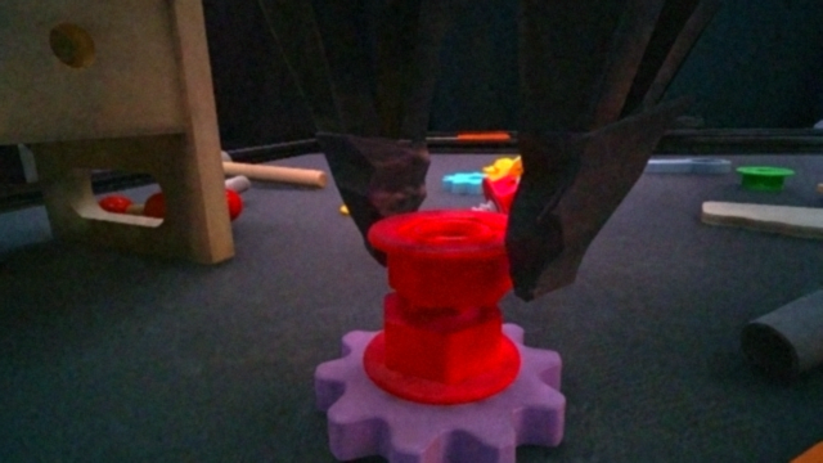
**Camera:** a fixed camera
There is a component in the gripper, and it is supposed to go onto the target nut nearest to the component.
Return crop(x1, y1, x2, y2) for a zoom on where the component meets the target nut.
crop(340, 150, 590, 400)
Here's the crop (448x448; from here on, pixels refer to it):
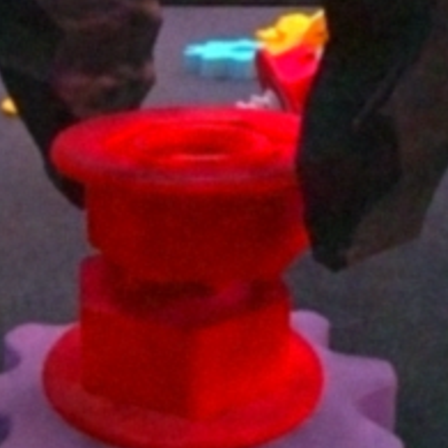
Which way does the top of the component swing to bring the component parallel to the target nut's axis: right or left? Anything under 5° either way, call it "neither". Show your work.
Leading end at [200, 239]
10 mm back along its center line: [200, 159]
If it were straight, that would be at [199, 159]
The difference has a component of 0.4 px right
At about 8.56 px/mm, that's 0.4 / 8.56 = 0.0 mm
Its top leans asin(0.0 / 10) = 0° that way
Answer: neither
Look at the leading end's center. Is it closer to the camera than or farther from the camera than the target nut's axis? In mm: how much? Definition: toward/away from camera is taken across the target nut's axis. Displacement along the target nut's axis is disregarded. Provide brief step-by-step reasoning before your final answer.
Leading end at [200, 239], target nut at [181, 276]
Gap along the axis ≈ 4.4 mm
Pushed straight on, it lands at [200, 273]
Its miss has a component of 2.2 px farther from the camera
Scale that way ≈ 3.43 px/mm
Offset = 2.2 / 3.43 = 0.6 mm
Answer: farther, 0.6 mm
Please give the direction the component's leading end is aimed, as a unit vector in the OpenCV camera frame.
[0.02, 0.97, 0.25]
